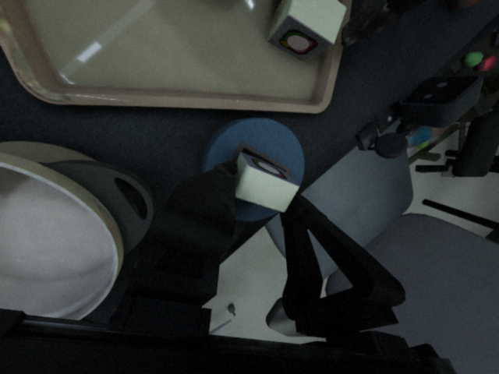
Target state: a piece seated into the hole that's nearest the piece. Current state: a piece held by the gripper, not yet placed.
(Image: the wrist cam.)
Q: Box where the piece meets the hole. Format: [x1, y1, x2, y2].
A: [160, 120, 300, 260]
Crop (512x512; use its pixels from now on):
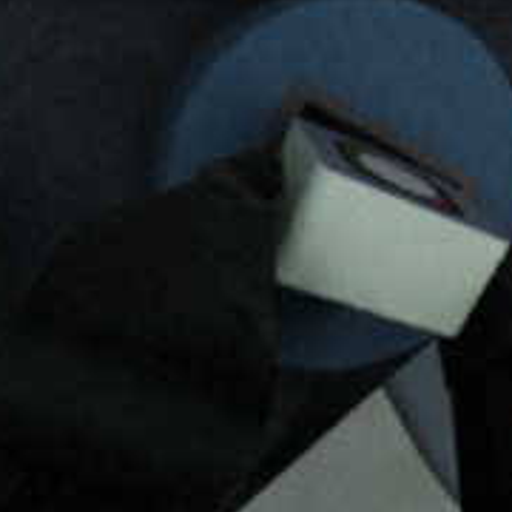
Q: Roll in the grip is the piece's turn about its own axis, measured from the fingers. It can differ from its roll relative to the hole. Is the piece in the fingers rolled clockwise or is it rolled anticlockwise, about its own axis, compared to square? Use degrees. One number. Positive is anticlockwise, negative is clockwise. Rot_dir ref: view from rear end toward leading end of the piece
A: 4
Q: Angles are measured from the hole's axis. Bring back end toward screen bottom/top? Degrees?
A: Toward screen top, 3°
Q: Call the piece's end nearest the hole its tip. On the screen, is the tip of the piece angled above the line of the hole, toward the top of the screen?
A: Yes
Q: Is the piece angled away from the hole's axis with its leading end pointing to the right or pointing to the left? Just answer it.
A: right
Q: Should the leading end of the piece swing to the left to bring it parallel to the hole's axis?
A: yes
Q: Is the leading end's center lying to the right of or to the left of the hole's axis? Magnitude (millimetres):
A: left, 3 mm
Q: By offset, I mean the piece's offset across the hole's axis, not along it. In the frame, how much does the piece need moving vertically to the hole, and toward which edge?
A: 3 mm, toward the bottom edge
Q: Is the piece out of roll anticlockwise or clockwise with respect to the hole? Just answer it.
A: anticlockwise
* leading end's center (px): (352, 192)
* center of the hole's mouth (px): (360, 199)
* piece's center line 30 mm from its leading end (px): (385, 249)
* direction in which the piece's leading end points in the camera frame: [-0.15, -0.40, 0.90]
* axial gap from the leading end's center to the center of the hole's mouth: 4 mm
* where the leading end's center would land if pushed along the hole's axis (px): (347, 188)
